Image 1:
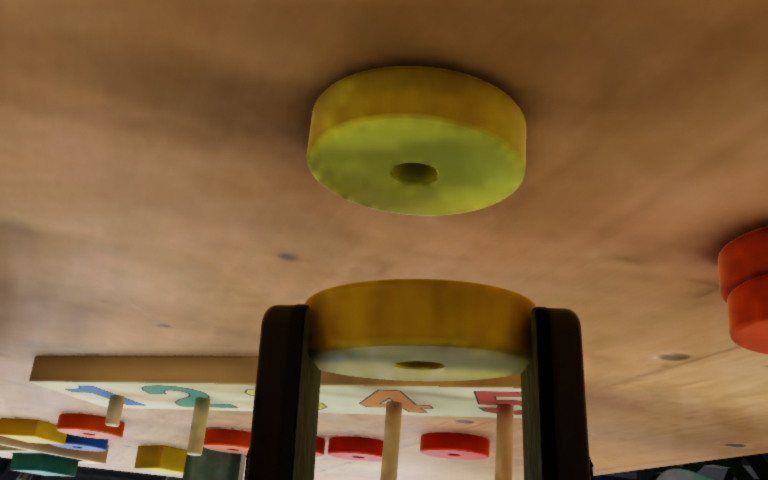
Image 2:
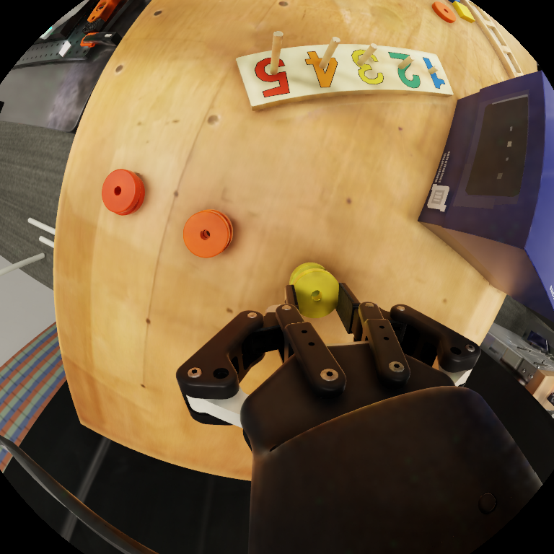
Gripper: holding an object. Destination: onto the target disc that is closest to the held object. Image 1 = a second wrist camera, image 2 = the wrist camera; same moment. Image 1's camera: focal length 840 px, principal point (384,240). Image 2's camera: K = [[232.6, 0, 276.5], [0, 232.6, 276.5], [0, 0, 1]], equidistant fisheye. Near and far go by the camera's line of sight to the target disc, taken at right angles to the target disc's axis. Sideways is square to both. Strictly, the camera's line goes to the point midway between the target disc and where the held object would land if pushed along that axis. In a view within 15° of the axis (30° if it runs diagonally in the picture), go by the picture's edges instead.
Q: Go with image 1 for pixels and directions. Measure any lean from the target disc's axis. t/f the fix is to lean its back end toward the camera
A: true

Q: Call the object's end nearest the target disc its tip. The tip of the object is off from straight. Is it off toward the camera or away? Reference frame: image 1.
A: toward

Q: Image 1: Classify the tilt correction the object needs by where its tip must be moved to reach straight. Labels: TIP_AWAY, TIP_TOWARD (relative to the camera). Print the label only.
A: TIP_AWAY

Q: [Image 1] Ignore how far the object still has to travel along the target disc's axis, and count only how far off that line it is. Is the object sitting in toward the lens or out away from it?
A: out

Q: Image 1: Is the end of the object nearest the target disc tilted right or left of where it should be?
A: left

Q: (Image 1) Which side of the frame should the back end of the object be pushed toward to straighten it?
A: Left

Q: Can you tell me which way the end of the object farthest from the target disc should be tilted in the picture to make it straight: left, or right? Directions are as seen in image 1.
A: Left

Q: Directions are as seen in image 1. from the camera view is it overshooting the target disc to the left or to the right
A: to the right
